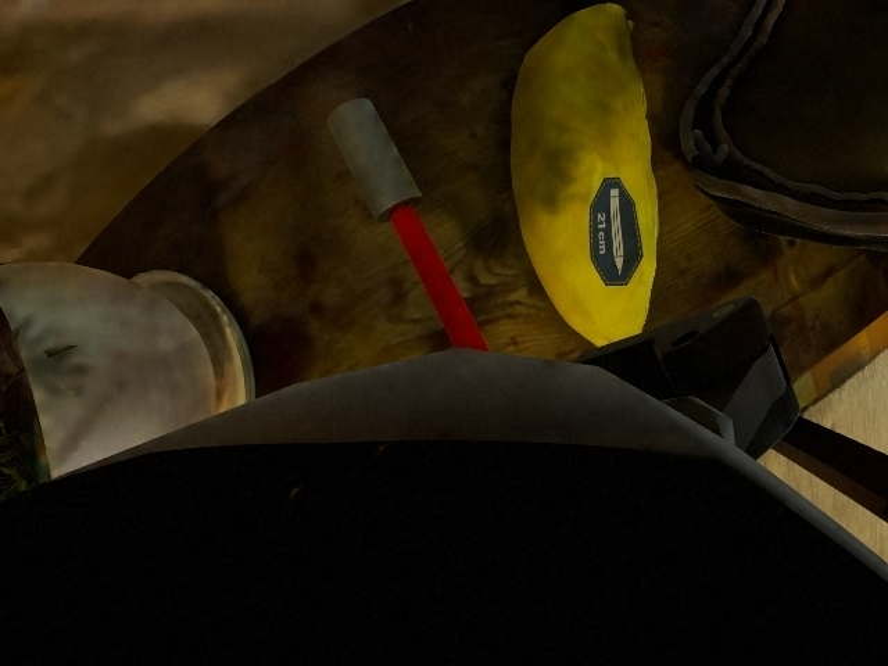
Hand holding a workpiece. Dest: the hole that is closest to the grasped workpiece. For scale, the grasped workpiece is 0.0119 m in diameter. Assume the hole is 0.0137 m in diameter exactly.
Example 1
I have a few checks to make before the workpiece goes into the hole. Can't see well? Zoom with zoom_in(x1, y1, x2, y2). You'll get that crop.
zoom_in(330, 160, 470, 300)
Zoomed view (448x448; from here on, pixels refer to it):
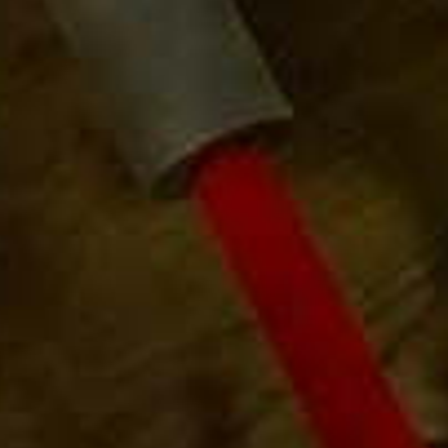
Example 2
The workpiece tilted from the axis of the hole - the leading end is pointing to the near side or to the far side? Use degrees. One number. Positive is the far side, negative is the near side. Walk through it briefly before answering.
If it were straight, the workpiece would be seen about 74° from end-on
It's seen about 53° from end-on
Its back end leans 74 - 53 = 21° to the near side, so its leading end points to the far side
Answer: 21
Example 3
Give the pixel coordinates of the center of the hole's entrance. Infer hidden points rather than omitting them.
(222, 161)
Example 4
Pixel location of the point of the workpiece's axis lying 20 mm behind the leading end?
(279, 269)
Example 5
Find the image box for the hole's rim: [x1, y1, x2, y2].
[180, 137, 263, 184]
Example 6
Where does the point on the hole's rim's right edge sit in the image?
(263, 140)
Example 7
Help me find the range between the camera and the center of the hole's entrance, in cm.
21.2 cm
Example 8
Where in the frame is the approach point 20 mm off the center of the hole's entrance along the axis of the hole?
(281, 276)
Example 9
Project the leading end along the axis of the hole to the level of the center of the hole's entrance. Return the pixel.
(219, 153)
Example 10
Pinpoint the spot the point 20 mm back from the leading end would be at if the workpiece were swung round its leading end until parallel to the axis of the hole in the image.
(287, 285)
